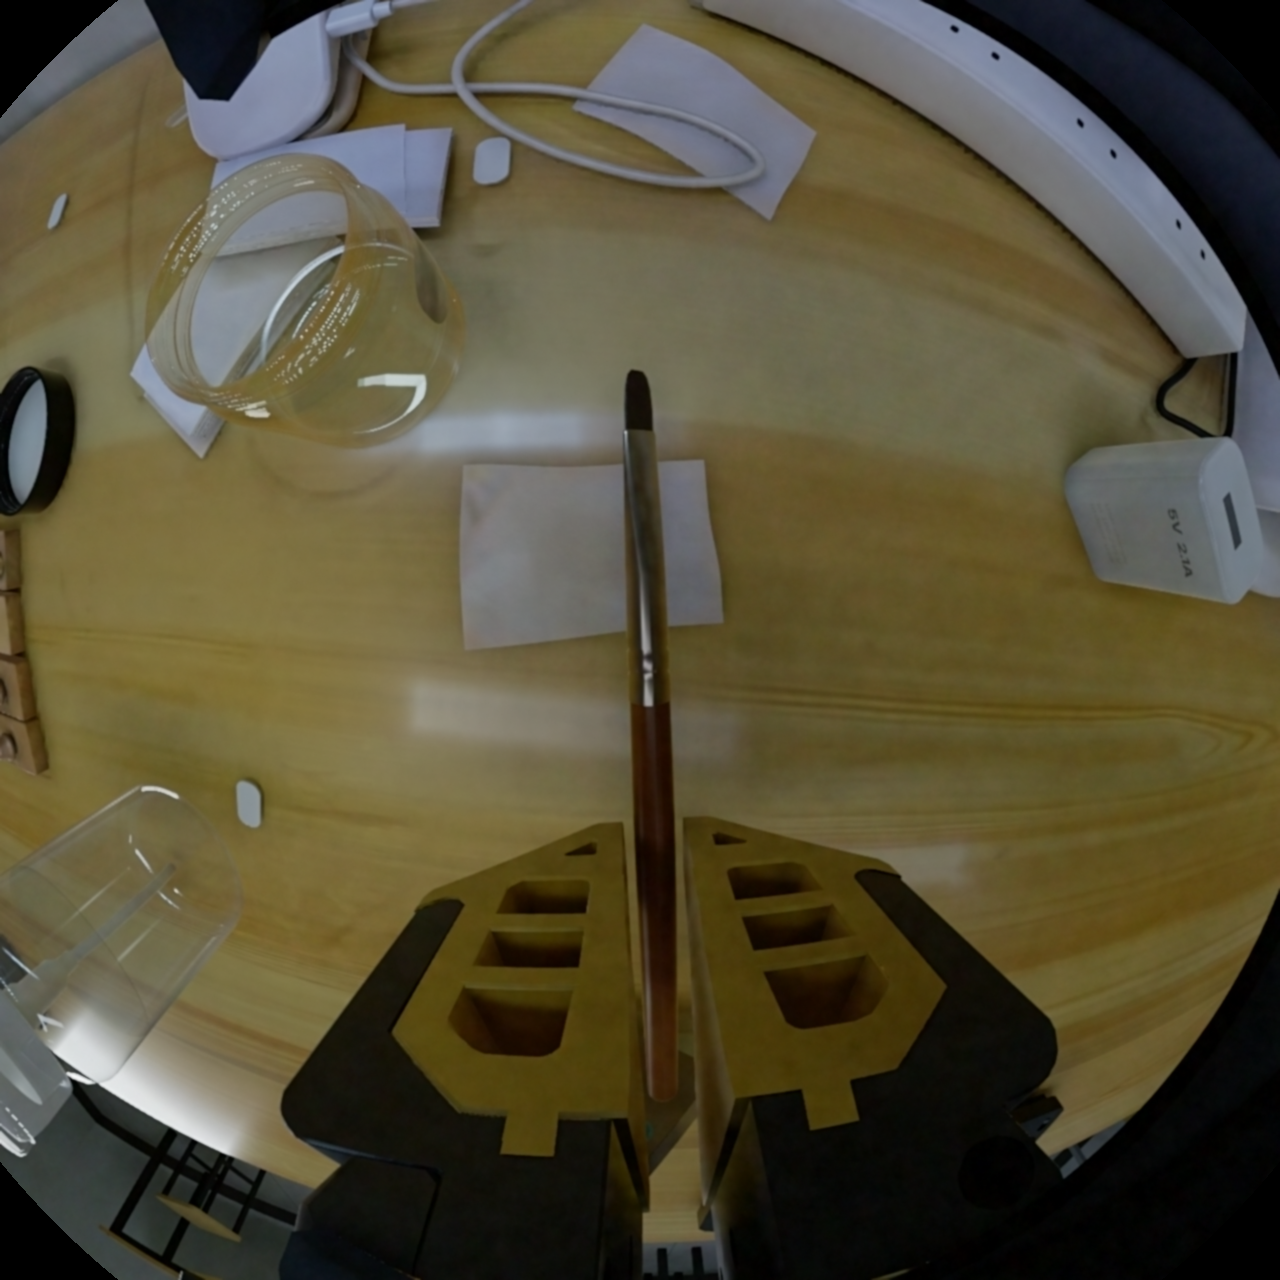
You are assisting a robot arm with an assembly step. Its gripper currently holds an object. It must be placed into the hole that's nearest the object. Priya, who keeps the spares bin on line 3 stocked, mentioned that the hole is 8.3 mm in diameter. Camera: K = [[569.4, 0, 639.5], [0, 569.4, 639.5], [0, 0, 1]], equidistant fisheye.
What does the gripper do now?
Tilt the object's tail end 8° right and 5° farther from the camera, pivoting on its leading end. Move the object 4.4 mm left and 2.5 mm closer to the camera. Then push it straight in.
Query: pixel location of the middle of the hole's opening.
(635, 1130)
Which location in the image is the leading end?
(662, 1093)
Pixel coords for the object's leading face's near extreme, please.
(660, 1104)
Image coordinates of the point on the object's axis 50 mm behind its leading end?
(658, 970)
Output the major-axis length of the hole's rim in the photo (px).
31 px
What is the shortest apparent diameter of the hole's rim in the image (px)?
24 px
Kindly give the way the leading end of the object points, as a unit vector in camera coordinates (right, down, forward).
[0.04, 0.97, 0.25]
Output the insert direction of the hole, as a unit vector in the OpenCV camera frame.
[-0.12, 0.97, 0.20]
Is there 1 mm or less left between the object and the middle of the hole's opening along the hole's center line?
no
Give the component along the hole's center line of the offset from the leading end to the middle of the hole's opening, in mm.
18.8 mm
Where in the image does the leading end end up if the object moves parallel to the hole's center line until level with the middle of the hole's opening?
(652, 1127)
